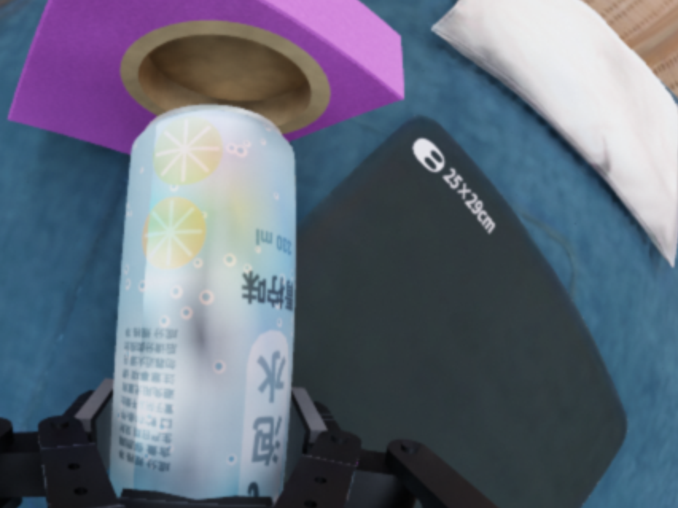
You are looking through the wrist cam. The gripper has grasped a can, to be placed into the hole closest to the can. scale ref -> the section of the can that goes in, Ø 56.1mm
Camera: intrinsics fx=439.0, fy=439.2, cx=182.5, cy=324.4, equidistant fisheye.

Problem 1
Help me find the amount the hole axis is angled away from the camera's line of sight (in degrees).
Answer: 56.9°
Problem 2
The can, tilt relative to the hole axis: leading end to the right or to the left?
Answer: left
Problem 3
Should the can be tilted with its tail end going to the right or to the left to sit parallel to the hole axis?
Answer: left
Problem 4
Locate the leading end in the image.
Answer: (213, 139)
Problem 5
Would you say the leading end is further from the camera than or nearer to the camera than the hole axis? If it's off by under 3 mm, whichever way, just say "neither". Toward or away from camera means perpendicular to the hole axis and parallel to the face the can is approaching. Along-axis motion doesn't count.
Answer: further
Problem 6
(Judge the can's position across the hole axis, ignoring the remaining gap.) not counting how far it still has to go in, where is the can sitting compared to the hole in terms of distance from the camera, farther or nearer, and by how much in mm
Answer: farther, 4.6 mm
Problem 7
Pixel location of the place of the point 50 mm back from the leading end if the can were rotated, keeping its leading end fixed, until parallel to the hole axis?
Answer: (190, 279)
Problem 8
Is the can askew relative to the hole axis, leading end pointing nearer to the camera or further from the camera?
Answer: further
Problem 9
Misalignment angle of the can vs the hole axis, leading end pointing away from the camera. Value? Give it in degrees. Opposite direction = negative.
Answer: 1.6
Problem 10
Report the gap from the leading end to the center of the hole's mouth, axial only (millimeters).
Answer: 19.0 mm
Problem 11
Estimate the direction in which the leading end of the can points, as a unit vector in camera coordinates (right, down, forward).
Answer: [0.06, -1.00, 0.06]
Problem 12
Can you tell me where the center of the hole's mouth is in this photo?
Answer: (223, 89)
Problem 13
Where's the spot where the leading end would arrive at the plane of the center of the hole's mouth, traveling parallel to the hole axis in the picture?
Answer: (220, 95)
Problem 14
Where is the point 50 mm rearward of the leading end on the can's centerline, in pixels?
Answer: (206, 280)
